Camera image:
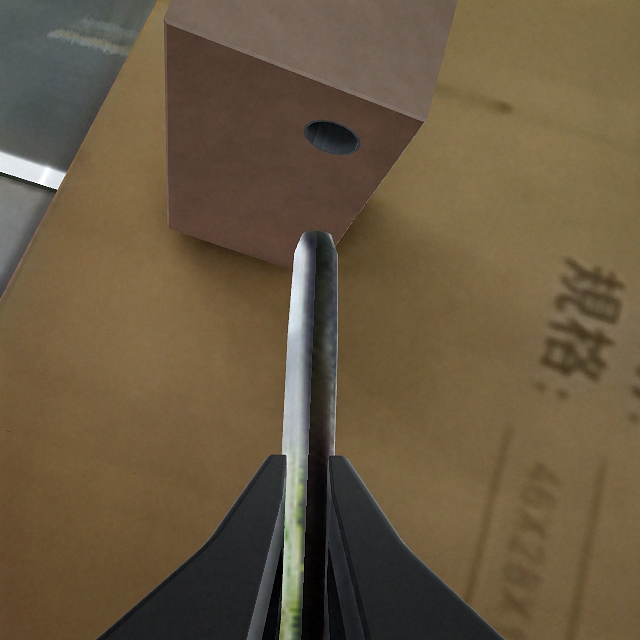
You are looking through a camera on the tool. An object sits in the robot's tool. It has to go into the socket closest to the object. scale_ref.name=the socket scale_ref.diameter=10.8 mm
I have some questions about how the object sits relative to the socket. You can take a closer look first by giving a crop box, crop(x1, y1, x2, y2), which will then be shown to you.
crop(190, 30, 580, 420)
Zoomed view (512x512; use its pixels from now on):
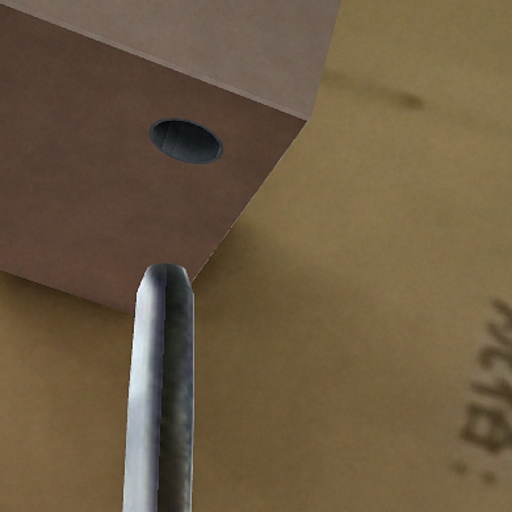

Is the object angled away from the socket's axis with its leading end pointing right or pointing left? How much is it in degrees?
Left, 13°

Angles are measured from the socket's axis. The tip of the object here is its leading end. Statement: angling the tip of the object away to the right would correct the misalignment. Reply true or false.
true

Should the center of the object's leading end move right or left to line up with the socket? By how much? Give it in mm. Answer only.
Left, 2.7 mm

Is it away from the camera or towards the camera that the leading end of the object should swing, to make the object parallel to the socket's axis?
Towards

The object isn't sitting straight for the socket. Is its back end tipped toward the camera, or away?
Toward
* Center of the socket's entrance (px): (186, 141)
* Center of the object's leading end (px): (166, 268)
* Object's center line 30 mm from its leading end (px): (158, 468)
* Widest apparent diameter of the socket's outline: 70 px
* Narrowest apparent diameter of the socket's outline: 38 px
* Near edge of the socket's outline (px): (191, 122)
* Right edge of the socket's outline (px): (220, 152)
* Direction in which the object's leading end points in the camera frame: [0.03, -0.96, 0.29]
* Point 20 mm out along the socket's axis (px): (151, 256)
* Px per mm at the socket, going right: 6.5
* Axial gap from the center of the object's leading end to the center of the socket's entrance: 21.2 mm
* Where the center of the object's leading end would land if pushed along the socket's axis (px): (202, 146)
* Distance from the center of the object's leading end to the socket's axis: 2.7 mm
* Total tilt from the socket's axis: 13°
